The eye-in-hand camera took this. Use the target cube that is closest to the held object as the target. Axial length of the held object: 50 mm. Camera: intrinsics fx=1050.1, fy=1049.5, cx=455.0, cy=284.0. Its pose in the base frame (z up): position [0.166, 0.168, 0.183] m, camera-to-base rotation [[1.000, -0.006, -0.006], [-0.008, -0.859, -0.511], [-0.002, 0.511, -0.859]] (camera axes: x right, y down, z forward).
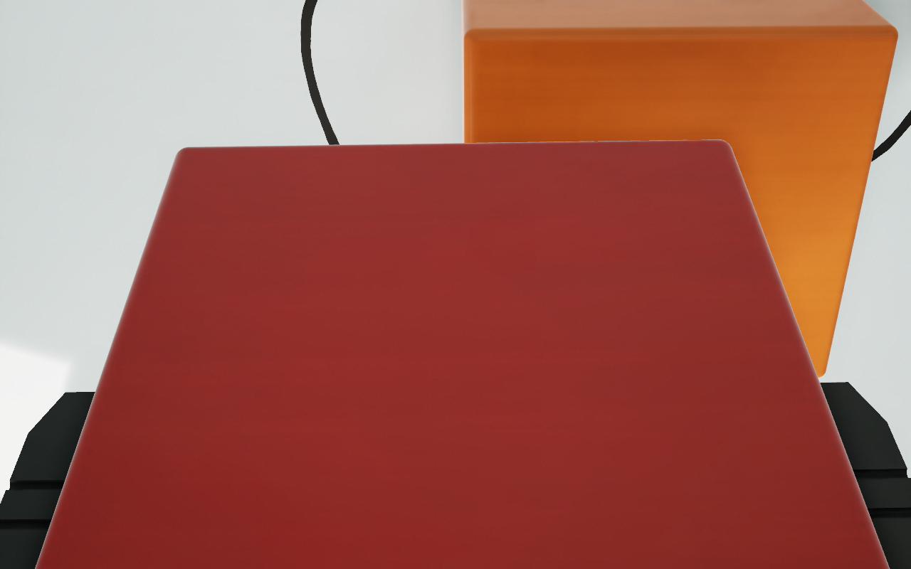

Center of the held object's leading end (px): [456, 337]
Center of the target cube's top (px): [663, 225]
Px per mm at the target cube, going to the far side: 7.0
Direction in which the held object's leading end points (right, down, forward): [-0.01, -0.65, 0.76]
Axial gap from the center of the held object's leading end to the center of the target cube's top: 25 mm
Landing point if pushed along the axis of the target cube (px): [456, 227]
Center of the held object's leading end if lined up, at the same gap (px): [703, 335]

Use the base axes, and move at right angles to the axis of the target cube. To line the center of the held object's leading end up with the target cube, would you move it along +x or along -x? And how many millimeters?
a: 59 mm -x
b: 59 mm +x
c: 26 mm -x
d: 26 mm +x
d

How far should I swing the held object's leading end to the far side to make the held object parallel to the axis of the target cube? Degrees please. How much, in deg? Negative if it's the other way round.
10

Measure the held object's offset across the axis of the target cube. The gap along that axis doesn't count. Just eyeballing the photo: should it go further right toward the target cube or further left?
It should go further right.

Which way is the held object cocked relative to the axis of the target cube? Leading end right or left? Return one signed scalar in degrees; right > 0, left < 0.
1

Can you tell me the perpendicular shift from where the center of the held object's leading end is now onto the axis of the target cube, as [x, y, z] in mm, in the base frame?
[26.0, 0.1, 0.0]

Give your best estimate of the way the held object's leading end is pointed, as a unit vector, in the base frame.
[-0.01, 0.18, -0.98]

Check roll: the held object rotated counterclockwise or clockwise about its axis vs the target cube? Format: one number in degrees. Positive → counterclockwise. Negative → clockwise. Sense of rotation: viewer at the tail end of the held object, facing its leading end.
0
